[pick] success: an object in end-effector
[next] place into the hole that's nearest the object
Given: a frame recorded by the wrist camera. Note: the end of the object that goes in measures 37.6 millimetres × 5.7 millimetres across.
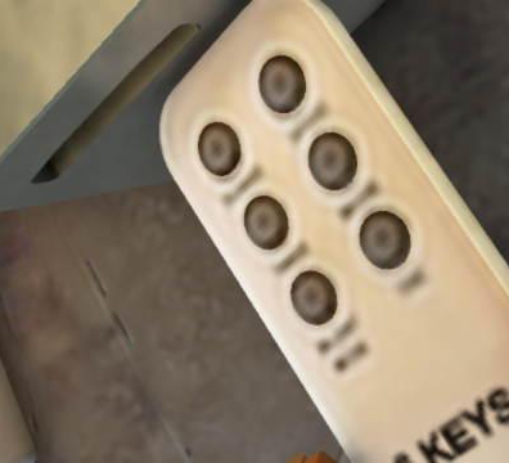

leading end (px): (215, 47)
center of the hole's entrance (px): (111, 107)
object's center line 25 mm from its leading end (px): (306, 186)
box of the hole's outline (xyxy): [32, 23, 200, 183]
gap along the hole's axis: 2.6 mm
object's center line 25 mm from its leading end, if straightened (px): (310, 185)
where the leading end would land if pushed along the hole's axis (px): (206, 33)
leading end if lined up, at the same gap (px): (120, 121)
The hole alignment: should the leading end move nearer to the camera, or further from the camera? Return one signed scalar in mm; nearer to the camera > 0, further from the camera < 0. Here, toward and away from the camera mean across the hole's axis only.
-4.3
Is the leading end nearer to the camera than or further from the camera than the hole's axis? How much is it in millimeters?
4.3 mm nearer
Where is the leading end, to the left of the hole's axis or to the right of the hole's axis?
right
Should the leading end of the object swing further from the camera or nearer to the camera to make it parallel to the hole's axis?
nearer
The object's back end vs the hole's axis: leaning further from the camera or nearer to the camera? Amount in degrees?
2° nearer
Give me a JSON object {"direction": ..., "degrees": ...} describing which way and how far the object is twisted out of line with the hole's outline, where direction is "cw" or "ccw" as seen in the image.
{"direction": "ccw", "degrees": 6}
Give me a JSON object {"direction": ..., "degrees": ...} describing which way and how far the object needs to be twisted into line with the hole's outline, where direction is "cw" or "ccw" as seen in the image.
{"direction": "cw", "degrees": 6}
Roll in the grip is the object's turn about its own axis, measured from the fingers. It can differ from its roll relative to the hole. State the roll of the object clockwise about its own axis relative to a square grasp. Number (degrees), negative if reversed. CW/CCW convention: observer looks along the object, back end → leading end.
-7
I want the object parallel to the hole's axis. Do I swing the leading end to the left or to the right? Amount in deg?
1° left
